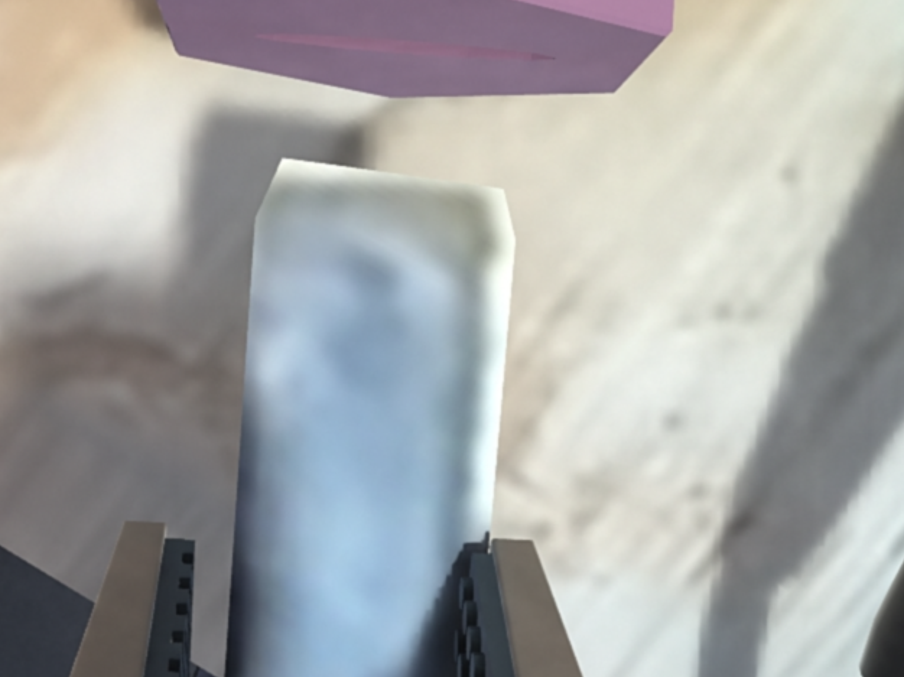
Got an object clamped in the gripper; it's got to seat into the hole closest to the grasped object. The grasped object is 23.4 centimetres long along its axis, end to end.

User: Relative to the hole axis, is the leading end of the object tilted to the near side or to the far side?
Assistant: near side
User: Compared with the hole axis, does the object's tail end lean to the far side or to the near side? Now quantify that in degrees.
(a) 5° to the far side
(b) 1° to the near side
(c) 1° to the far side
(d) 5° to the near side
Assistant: a
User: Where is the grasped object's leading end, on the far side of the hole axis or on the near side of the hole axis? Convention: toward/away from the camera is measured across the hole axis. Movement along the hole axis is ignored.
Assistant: near side
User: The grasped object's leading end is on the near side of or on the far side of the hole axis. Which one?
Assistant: near side
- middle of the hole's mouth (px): (403, 47)
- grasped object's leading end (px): (392, 169)
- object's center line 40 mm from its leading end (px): (351, 558)
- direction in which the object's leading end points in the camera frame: [0.11, -0.99, 0.08]
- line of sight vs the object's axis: 86°
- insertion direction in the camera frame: [0.08, -0.98, 0.16]
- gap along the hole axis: 14 mm
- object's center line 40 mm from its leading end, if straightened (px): (360, 563)
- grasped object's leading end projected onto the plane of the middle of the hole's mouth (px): (402, 41)
